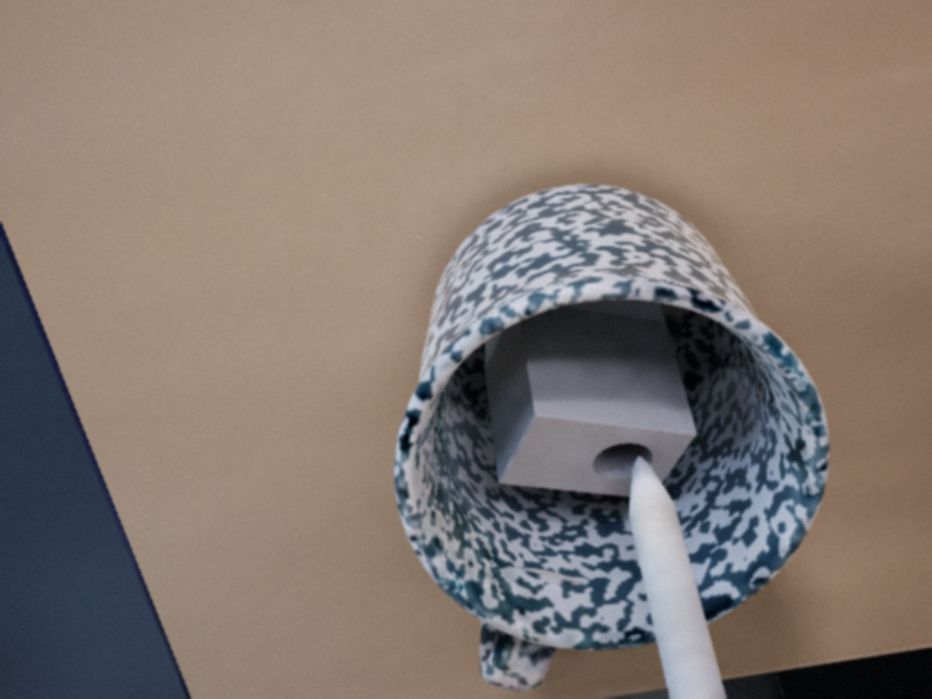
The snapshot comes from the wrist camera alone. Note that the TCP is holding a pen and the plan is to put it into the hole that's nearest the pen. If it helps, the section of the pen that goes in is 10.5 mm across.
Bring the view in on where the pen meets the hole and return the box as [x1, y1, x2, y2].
[510, 370, 740, 600]
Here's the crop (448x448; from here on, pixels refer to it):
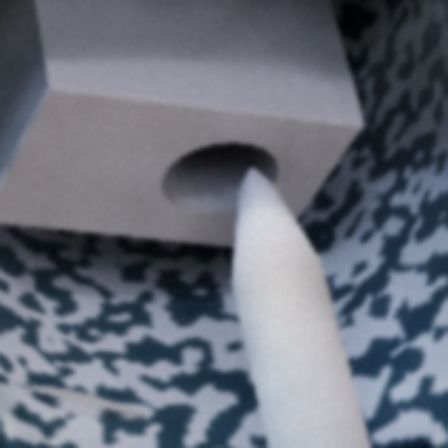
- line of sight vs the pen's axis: 50 degrees
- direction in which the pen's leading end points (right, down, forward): [-0.07, -0.68, 0.73]
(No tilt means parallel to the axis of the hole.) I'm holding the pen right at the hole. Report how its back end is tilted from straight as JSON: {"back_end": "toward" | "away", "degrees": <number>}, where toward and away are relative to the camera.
{"back_end": "toward", "degrees": 6}
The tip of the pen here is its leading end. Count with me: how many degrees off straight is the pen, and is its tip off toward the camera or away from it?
6 degrees, away from the camera.
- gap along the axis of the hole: 1.1 mm
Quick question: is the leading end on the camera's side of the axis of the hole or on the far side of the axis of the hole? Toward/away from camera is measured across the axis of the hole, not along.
camera's side
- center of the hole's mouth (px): (220, 178)
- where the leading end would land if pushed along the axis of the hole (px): (250, 164)
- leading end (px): (251, 171)
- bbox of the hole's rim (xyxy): [161, 142, 278, 212]
